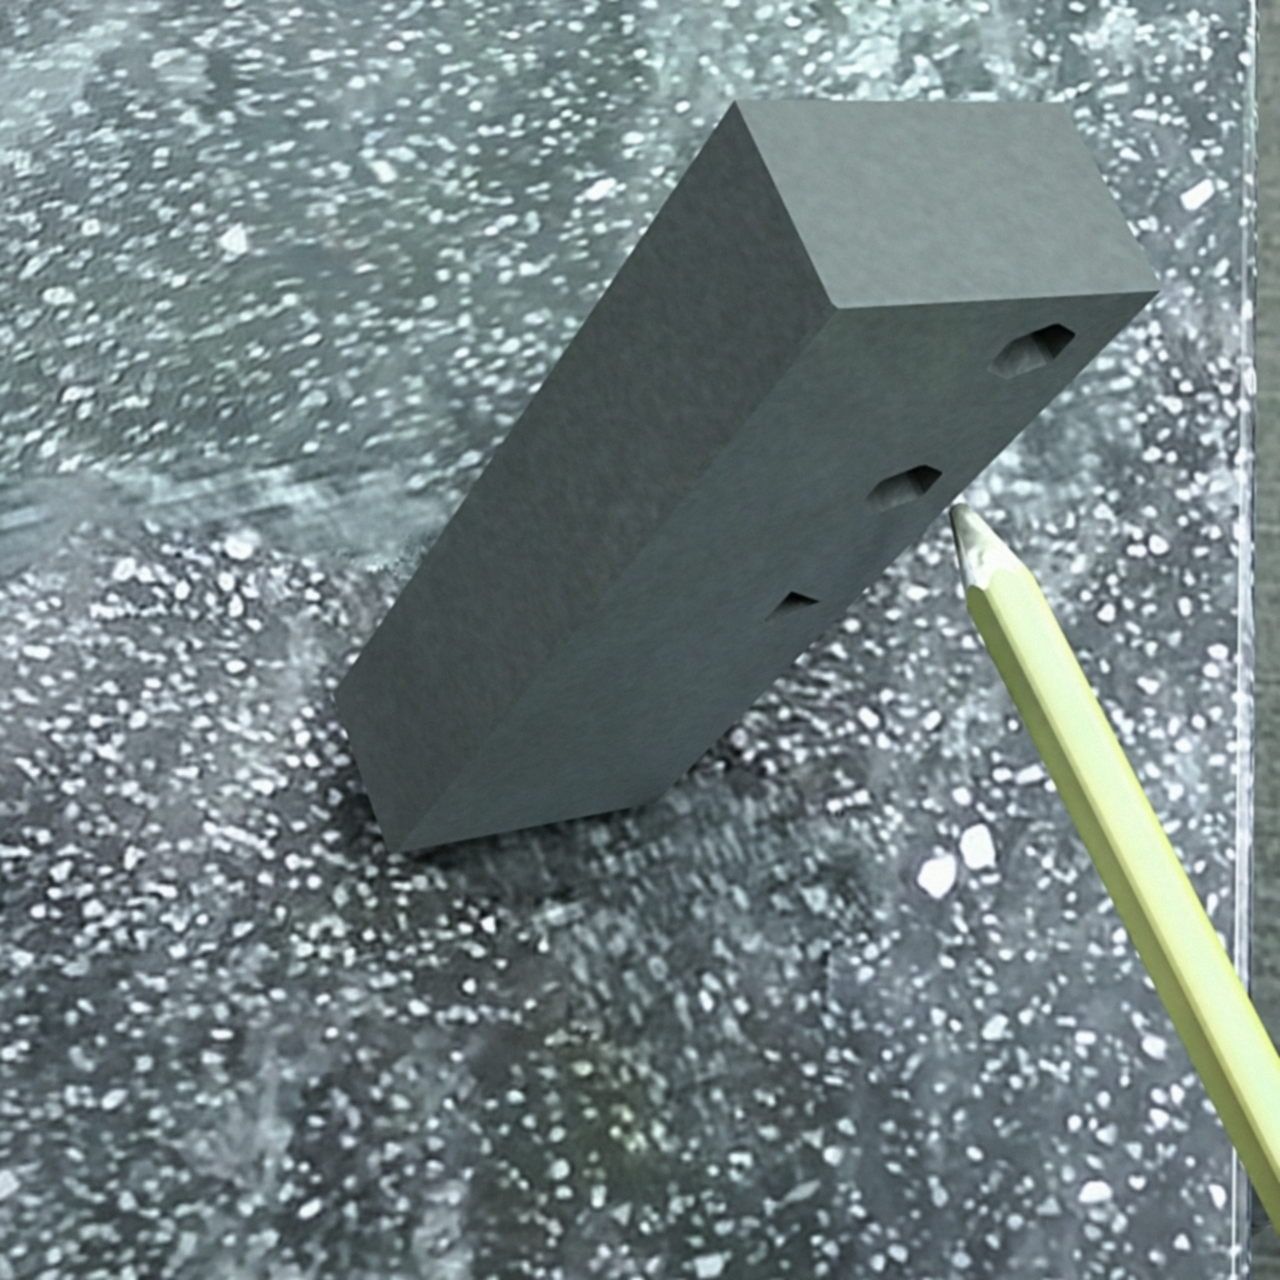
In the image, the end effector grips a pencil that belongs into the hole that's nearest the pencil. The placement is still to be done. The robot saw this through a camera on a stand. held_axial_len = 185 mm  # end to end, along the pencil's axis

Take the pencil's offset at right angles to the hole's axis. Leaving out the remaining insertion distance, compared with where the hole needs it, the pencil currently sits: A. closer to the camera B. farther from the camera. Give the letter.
A
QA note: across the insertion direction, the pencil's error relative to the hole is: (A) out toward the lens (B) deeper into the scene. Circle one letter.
A
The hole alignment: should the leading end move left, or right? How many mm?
left, 4.8 mm
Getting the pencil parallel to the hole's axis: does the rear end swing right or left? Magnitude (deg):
left, 1°
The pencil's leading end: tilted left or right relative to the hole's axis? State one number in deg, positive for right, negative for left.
-1
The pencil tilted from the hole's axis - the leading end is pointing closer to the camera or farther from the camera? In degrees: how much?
closer, 1°
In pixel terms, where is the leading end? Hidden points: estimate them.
x=956, y=505
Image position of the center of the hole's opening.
x=901, y=488
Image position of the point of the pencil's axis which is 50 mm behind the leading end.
x=1155, y=902
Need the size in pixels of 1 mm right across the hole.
8.6
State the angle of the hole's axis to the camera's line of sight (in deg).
68°
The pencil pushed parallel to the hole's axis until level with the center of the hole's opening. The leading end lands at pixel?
x=933, y=457
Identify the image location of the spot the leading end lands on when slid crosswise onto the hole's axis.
x=924, y=536
